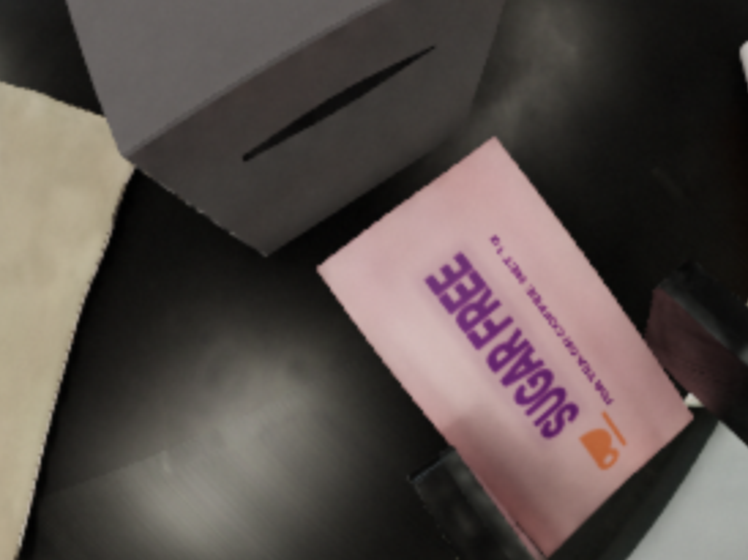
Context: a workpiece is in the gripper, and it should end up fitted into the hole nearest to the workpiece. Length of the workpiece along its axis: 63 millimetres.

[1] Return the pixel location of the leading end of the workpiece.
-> [408, 198]

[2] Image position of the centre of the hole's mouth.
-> [342, 99]

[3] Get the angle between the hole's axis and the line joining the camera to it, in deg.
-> 65

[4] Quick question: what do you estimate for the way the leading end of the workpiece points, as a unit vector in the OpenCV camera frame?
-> [-0.58, -0.79, 0.19]

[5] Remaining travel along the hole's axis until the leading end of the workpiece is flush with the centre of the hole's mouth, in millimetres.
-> 19.8 mm

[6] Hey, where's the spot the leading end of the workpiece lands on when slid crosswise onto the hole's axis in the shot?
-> [411, 195]

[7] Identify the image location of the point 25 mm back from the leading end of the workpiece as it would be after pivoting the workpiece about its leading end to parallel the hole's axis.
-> [504, 332]

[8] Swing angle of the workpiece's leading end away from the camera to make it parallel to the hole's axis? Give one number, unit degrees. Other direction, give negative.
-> 6

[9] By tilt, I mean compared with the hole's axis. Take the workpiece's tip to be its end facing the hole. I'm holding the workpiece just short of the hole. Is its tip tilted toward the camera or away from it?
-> Toward the camera.

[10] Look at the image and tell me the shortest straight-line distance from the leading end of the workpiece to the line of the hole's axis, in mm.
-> 0.7
